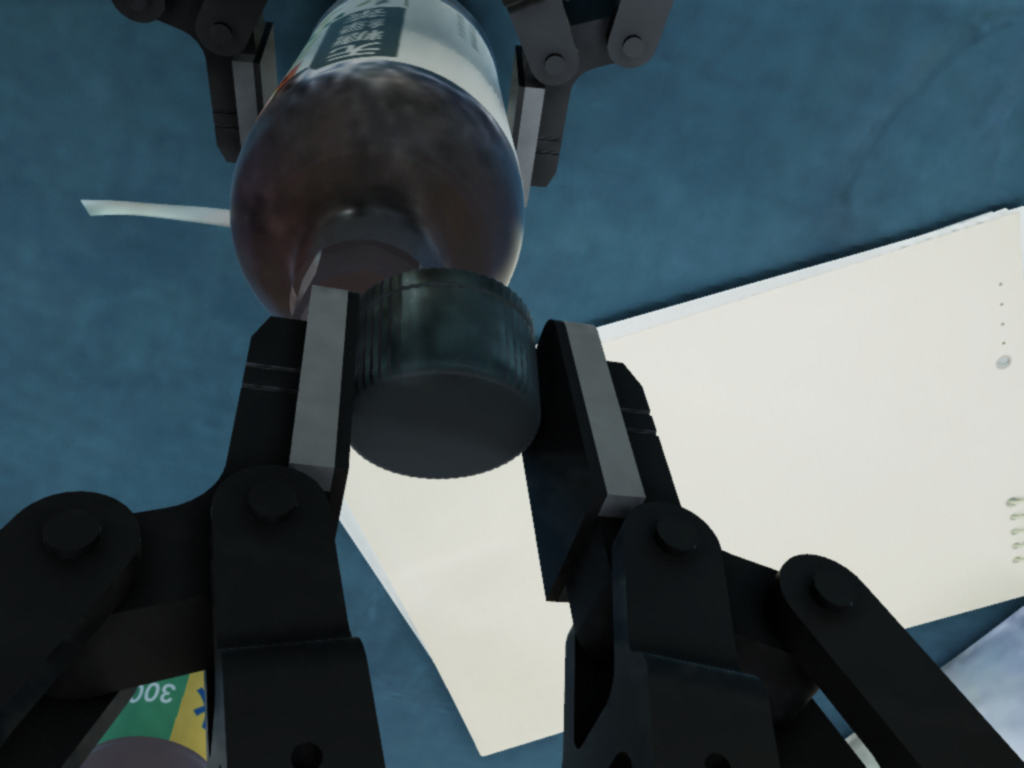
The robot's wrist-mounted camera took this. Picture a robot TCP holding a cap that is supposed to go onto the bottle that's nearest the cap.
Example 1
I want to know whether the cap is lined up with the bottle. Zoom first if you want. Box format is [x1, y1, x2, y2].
[180, 0, 750, 570]
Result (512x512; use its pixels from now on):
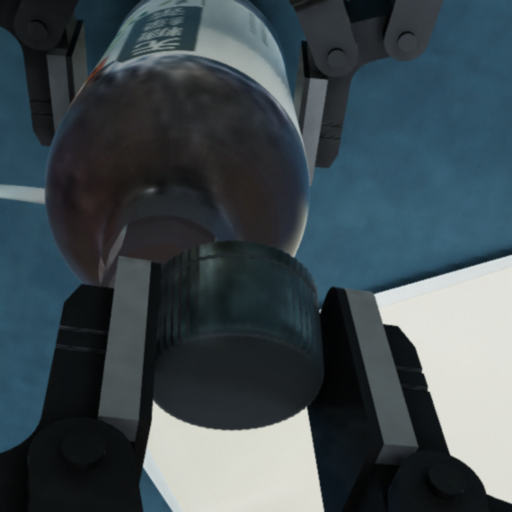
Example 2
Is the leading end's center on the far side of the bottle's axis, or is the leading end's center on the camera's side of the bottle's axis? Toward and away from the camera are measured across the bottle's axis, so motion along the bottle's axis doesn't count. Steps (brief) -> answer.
Leading end at x=233, y=299, bottle at x=163, y=292
Gap along the axis ≈ 15.6 mm
Pushed straight on, it lands at x=234, y=260
Its miss has a component of 38.6 px towards the camera
Scale that way ≈ 4.6 px/mm
Offset = 38.6 / 4.6 = 8.4 mm
Answer: Camera's side
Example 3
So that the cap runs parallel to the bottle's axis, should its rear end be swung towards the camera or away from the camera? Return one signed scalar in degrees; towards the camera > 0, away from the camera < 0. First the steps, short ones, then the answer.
Leading end at x=233, y=299
10 mm back along its center line: x=234, y=343
If it were straight, that would be at x=233, y=327
The difference has a component of 18.4 px away from the camera
At about 5.13 px/mm, that's 18.4 / 5.13 = 3.6 mm
Its rear end leans asin(3.6 / 10) = 21° that way, so its leading end points towards the camera
Answer: 21
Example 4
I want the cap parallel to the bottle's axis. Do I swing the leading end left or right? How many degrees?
Right, 3°
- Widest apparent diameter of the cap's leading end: 169 px
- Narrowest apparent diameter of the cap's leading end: 110 px
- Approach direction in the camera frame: [-0.06, -0.52, 0.85]
